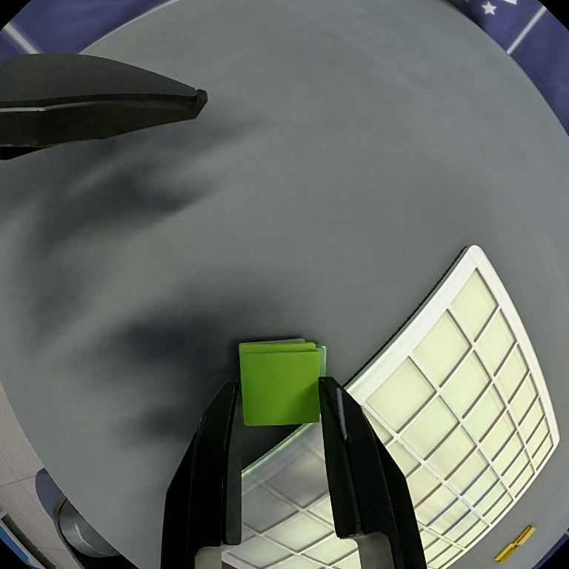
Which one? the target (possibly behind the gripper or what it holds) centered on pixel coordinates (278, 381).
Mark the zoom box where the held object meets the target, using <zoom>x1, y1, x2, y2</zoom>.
<zoom>220, 310, 360, 450</zoom>
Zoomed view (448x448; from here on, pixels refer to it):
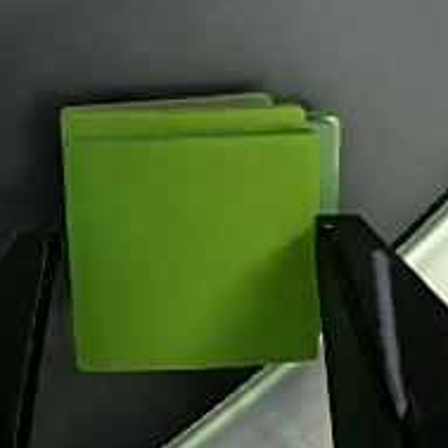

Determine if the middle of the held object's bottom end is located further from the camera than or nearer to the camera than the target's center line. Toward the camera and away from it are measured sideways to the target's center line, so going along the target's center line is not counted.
further

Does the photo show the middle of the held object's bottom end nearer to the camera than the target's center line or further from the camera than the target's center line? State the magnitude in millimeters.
further, 2.0 mm

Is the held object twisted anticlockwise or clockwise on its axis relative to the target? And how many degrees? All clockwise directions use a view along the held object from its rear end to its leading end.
0°

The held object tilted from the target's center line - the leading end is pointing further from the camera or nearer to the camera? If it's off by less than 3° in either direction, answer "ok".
ok

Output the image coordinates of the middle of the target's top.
[187, 229]

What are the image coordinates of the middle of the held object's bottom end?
[194, 249]

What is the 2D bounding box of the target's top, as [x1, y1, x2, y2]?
[59, 105, 308, 340]

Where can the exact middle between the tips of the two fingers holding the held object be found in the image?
[194, 239]

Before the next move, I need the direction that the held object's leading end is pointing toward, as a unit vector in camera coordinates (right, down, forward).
[-0.07, 0.06, 1.00]

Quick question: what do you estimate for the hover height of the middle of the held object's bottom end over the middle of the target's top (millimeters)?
1.7 mm

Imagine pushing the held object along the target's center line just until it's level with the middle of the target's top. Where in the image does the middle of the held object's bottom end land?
[193, 245]

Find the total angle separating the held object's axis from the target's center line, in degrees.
0°
